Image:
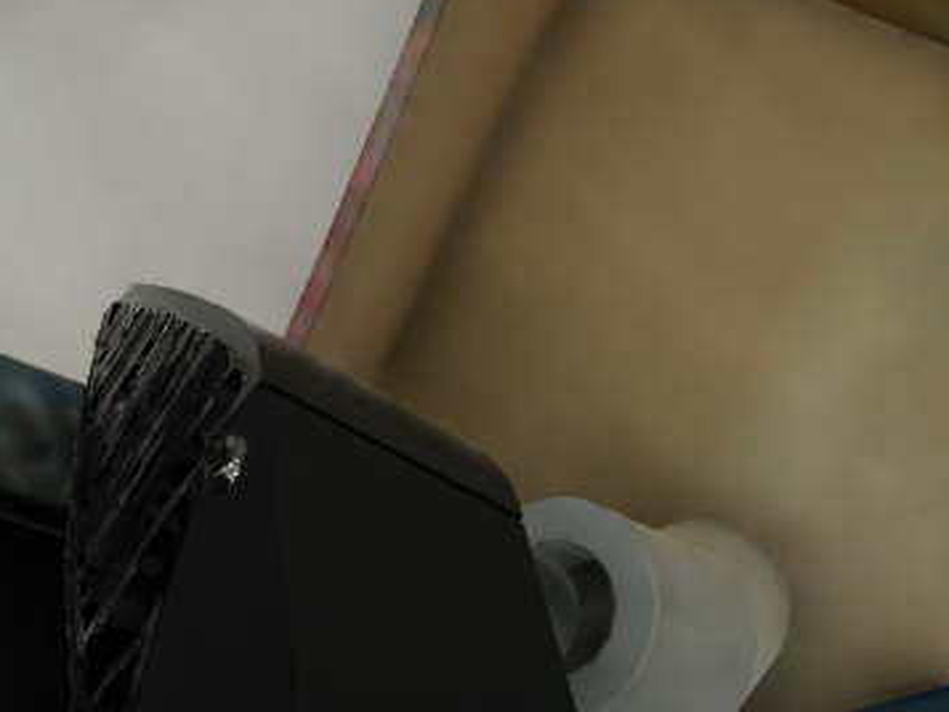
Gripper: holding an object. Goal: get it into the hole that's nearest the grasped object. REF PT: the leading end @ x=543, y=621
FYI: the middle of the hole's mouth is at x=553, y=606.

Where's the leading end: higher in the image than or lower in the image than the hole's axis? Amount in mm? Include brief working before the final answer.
Leading end at x=543, y=621, hole at x=553, y=606
Gap along the axis ≈ 1.6 mm
Pushed straight in, it lands at x=550, y=623
Its miss has a component of 17.1 px down in the image
Scale that way ≈ 8.71 px/mm
Offset = 17.1 / 8.71 = 2.0 mm
So: lower, 2.0 mm
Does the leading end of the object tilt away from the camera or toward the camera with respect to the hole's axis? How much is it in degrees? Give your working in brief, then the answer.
If it were straight, the object would be seen about 30° from end-on
It's seen about 45° from end-on
Its back end leans 45 - 30 = 15° away from the camera, so its leading end points toward the camera
So: toward, 15°
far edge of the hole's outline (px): x=497, y=587
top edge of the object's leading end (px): x=560, y=564
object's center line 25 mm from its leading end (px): x=387, y=567
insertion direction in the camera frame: [0.61, 0.37, 0.70]
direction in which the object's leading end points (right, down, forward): [0.78, 0.38, 0.49]
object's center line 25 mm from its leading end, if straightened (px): x=430, y=582
